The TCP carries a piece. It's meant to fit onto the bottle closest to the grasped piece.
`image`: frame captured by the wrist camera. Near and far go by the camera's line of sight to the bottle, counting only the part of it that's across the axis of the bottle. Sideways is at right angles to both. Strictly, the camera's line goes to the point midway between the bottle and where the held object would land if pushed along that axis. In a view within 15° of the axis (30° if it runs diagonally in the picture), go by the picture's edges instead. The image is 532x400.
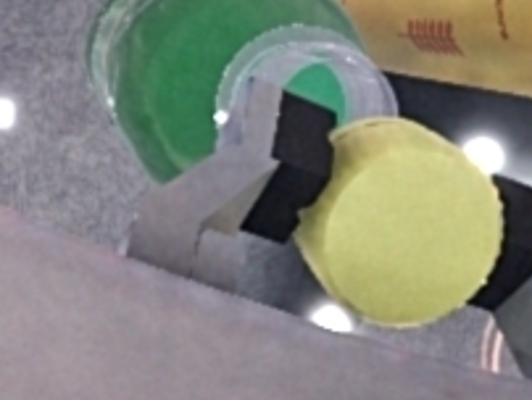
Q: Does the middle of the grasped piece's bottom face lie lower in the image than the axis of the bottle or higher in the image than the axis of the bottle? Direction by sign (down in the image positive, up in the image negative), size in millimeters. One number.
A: 9.2
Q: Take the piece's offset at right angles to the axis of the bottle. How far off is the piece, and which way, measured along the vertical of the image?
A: 9.2 mm toward the bottom
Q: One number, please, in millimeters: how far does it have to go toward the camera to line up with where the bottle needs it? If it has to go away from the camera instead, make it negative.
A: +12.3 mm
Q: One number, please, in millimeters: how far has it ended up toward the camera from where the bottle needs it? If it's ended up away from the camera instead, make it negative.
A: -12.3 mm
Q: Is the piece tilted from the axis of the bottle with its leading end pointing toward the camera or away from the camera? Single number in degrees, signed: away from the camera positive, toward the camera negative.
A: 6
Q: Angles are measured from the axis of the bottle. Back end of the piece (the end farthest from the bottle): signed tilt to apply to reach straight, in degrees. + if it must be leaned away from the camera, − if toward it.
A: 6°
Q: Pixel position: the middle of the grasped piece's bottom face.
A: [380, 207]
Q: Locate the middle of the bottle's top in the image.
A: [331, 123]
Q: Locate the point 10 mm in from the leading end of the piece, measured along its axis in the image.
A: [397, 222]
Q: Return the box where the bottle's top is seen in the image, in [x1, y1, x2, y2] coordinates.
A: [259, 50, 399, 195]
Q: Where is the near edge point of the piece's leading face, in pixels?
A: [300, 168]
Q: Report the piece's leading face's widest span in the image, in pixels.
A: 181
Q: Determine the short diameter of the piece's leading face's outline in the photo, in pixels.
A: 169
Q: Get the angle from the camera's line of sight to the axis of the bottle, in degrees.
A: 21
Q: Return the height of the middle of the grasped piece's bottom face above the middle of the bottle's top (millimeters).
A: 6.2
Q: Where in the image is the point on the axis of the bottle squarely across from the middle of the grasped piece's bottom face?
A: [343, 128]
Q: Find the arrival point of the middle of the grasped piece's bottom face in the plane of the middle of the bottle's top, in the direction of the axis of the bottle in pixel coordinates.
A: [367, 199]
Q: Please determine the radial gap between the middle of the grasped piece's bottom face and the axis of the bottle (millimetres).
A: 15.4
